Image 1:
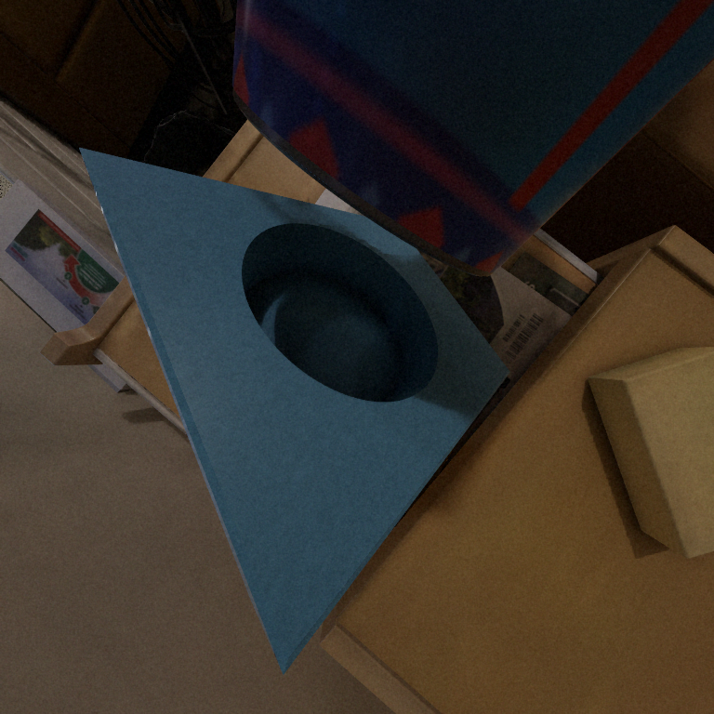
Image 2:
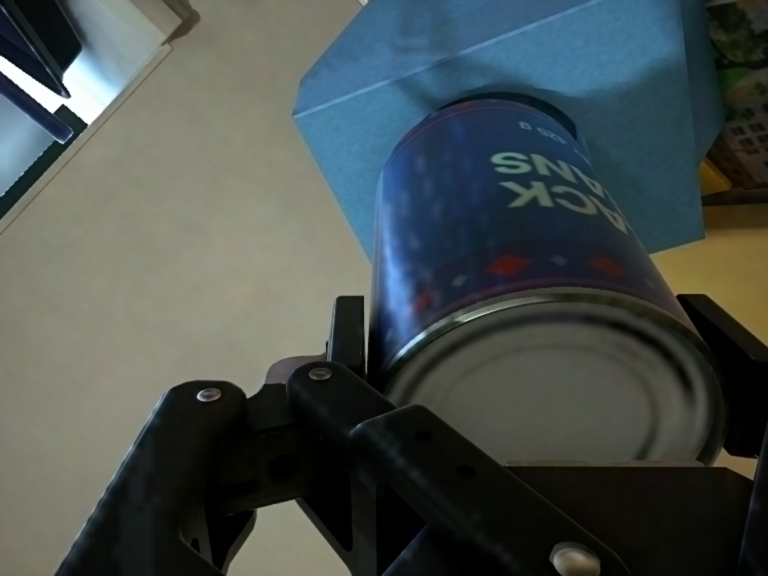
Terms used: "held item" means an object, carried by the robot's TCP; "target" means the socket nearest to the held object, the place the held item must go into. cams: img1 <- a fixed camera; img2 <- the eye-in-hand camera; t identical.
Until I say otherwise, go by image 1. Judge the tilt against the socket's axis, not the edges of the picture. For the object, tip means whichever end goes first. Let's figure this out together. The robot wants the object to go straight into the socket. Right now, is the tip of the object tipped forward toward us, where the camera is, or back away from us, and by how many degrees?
Forward toward us, 7 degrees.
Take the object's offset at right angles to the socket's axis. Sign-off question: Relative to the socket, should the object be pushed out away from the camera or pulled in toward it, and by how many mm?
In toward the camera, 6 mm
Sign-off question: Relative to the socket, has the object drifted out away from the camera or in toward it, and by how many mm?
Out away from the camera, 6 mm
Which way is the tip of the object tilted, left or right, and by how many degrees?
Right, 5 degrees
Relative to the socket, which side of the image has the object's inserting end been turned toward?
Right
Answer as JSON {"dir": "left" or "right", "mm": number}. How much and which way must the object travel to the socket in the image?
{"dir": "right", "mm": 12}
